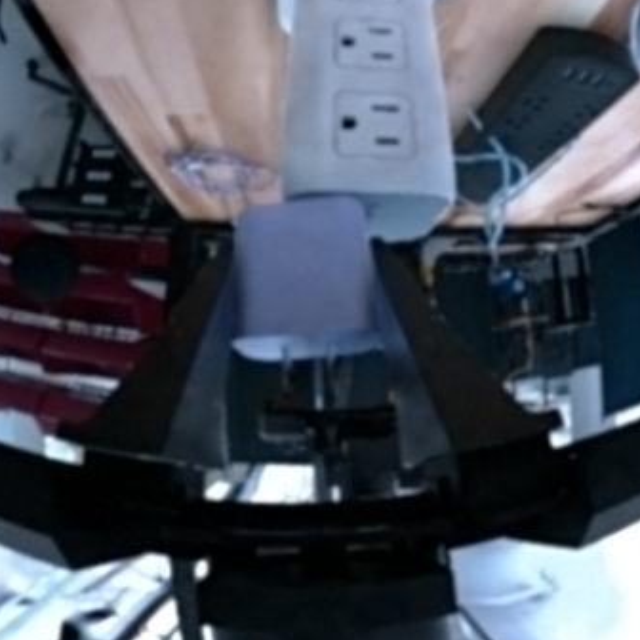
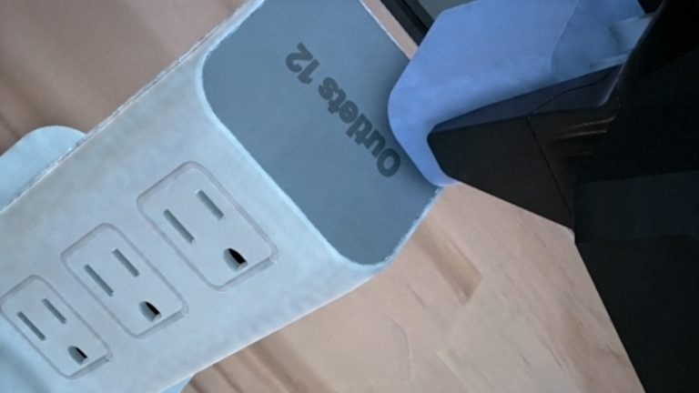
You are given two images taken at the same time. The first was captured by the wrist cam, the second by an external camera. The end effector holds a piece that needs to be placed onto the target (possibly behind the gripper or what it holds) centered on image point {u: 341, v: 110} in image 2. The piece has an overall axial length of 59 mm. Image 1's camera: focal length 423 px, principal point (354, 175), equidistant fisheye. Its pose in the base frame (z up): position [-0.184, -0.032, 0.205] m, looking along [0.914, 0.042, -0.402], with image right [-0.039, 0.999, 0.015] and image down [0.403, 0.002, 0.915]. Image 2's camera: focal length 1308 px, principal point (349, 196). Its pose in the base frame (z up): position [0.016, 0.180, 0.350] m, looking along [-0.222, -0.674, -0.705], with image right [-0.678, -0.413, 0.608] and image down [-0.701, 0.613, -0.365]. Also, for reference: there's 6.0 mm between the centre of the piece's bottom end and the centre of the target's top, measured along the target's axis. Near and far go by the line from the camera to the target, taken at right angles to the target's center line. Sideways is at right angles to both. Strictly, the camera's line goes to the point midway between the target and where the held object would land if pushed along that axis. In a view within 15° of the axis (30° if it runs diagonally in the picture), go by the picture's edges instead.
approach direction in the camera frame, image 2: [-0.61, 0.37, 0.70]
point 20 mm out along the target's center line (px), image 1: (364, 272)
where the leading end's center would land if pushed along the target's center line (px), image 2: (428, 107)
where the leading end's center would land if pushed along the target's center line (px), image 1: (302, 205)
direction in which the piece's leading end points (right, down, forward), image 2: [-0.72, 0.14, 0.68]
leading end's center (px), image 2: (445, 96)
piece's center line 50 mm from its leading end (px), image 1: (309, 370)
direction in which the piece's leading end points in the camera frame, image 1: [-0.10, -0.79, 0.61]
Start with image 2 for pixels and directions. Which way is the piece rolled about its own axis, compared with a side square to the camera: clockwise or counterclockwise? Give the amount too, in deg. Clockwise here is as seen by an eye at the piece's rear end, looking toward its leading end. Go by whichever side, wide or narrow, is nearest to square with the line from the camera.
counterclockwise, 33 degrees
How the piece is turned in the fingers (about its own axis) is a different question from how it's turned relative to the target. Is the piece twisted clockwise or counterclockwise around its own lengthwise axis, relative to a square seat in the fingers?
counterclockwise
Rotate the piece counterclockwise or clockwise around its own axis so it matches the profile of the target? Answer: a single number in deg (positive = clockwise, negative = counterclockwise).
8
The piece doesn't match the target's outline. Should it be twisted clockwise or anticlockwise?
clockwise
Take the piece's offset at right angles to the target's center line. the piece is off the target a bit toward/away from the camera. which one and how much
away, 25 mm
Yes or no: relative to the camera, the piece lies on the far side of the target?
Yes
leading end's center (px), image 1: (301, 222)
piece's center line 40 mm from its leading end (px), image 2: (594, 59)
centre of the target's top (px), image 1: (363, 219)
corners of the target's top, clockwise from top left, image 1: (278, 188), (465, 192), (420, 240), (287, 239)
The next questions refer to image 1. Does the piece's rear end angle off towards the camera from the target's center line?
yes
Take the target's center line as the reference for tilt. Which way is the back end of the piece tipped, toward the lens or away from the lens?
Toward the lens
